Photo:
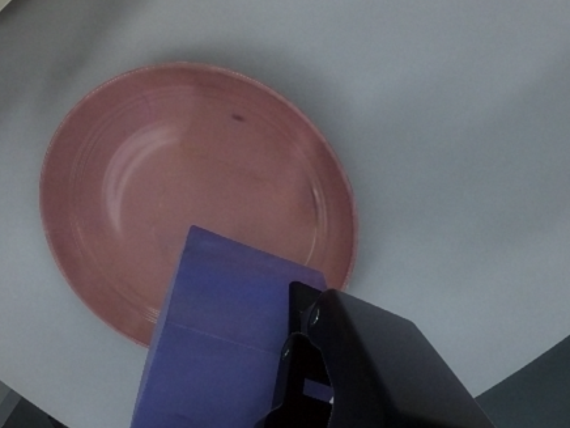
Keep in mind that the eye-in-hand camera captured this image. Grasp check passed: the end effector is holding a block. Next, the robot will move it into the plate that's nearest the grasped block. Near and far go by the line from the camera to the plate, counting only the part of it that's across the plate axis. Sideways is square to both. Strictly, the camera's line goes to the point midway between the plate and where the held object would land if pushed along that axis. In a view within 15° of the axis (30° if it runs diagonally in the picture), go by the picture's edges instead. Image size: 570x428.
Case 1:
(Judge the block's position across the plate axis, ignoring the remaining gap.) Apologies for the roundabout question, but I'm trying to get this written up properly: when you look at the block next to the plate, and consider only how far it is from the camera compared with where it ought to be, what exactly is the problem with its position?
It's too close to the camera

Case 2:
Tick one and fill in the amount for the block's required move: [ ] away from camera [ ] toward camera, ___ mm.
Away from camera, 21.5 mm

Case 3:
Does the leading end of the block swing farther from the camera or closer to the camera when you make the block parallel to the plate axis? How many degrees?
4° closer

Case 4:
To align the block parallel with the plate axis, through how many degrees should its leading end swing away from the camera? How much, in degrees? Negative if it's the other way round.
-4

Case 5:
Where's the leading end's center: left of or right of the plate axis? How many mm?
36.8 mm right

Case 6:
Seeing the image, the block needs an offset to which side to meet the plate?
The left

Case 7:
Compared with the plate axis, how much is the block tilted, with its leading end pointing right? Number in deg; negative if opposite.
-8

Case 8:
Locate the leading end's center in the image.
(233, 304)

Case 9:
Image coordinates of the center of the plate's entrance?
(183, 238)

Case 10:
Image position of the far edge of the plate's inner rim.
(140, 344)

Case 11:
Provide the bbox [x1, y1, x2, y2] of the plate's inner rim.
[41, 67, 352, 361]

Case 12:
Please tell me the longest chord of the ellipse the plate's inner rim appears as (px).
322

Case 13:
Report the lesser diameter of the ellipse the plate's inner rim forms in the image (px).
280

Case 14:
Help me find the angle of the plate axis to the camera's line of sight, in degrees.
34

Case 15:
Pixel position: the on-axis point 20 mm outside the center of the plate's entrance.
(172, 255)

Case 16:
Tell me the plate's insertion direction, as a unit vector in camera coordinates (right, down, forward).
[0.10, -0.56, 0.82]

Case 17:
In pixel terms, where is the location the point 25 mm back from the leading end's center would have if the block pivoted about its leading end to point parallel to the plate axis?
(221, 342)

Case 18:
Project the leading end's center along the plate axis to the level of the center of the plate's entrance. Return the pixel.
(255, 237)
